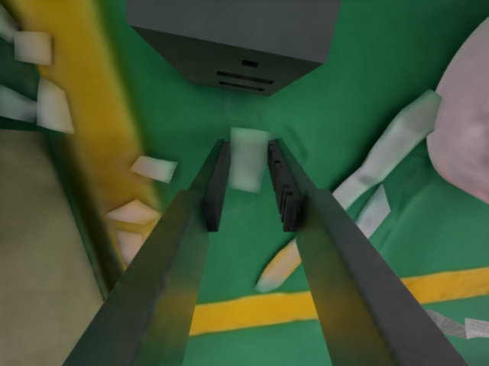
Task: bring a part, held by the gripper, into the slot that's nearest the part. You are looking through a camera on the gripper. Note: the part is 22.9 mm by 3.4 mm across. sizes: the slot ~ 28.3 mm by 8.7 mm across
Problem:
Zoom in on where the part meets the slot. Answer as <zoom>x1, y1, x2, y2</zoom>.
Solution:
<zoom>160, 30, 370, 240</zoom>
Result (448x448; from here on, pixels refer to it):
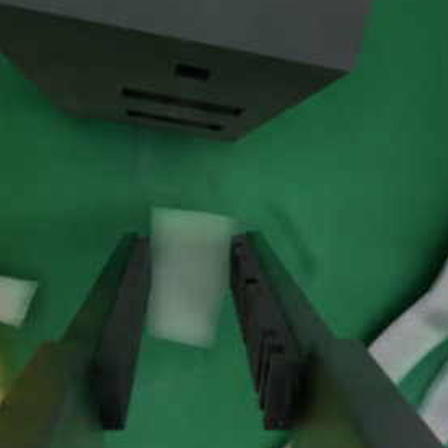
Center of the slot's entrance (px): (181, 102)
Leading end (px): (197, 211)
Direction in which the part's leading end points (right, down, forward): [0.14, -0.96, -0.25]
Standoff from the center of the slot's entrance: 23.4 mm
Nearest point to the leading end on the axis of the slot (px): (169, 207)
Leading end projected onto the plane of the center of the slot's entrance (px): (212, 107)

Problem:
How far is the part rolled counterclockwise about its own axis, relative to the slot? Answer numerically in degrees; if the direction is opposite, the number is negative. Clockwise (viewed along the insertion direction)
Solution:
11

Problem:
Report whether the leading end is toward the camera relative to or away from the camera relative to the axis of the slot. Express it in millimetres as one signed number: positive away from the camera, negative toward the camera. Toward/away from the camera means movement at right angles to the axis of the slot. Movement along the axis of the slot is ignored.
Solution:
-0.4

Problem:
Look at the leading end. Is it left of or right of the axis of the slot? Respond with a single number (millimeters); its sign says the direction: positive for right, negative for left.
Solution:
7.2

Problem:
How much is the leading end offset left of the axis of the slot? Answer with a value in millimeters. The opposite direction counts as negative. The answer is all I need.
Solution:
-7.2

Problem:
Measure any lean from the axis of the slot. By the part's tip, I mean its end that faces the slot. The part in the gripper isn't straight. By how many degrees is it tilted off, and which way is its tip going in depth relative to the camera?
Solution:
4°, tip away from the camera

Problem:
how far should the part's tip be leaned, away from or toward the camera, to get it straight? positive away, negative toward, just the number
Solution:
-4°

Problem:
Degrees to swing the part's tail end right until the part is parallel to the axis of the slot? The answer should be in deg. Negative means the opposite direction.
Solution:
0

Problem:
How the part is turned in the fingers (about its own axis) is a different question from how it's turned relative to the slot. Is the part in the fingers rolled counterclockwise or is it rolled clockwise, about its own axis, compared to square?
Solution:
Counterclockwise
